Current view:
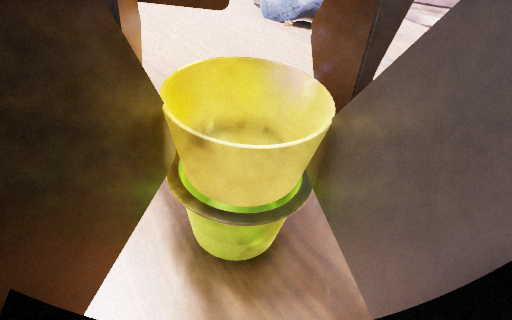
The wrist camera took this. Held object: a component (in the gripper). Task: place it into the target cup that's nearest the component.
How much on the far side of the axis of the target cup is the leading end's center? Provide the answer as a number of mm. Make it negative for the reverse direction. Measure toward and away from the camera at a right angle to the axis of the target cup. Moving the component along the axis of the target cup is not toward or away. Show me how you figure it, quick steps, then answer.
Leading end at x=243, y=160, target cup at x=241, y=164
Gap along the axis ≈ 5.0 mm
Pushed straight in, it lands at x=241, y=171
Its miss has a component of 6.3 px toward the camera
Scale that way ≈ 1.7 px/mm
Offset = 6.3 / 1.7 = 3.7 mm
Answer: -3.7

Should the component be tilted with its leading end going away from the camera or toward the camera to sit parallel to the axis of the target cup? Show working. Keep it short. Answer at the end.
If it were straight, the component would be seen about 51° from end-on
It's seen about 47° from end-on
Its back end leans 51 - 47 = 4° toward the camera, so its leading end points away from the camera
Answer: Toward

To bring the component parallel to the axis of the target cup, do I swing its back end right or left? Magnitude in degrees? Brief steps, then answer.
Leading end at x=243, y=160
20 mm back along its center line: x=247, y=114
If it were straight, that would be at x=248, y=112
The difference has a component of 0.9 px left
At about 3.13 px/mm, that's 0.9 / 3.13 = 0.3 mm
Its back end leans asin(0.3 / 20) = 1° that way, so its leading end points right
Answer: 1 degree right

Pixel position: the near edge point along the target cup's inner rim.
x=236, y=211

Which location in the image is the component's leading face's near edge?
x=237, y=207

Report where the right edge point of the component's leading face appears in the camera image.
x=301, y=166

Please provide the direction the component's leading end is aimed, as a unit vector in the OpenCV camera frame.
[-0.10, 0.73, 0.67]

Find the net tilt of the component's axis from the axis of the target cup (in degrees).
4
